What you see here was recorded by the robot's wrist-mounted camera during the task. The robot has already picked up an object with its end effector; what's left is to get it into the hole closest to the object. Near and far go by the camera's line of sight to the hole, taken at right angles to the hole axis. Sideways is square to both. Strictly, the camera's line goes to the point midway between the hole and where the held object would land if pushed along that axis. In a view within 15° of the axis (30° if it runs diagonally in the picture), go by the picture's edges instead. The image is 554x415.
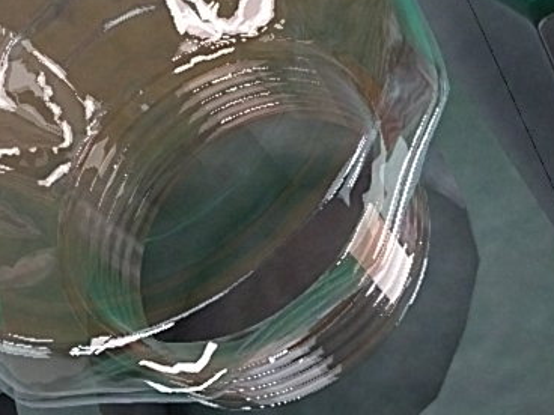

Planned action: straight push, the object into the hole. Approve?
Not yet. Shift the object 3.0 mm to the left and 2.2 mm nearer to the camera. Then guide it straight in.
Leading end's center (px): (272, 245)
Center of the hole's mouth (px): (270, 277)
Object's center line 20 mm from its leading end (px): (209, 174)
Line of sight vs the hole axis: 33 deg
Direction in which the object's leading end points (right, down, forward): [0.37, 0.59, 0.72]
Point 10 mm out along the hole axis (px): (240, 247)
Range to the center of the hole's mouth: 16.1 cm
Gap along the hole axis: 1.7 mm
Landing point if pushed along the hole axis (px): (276, 250)
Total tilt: 2 deg
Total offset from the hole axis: 3.7 mm
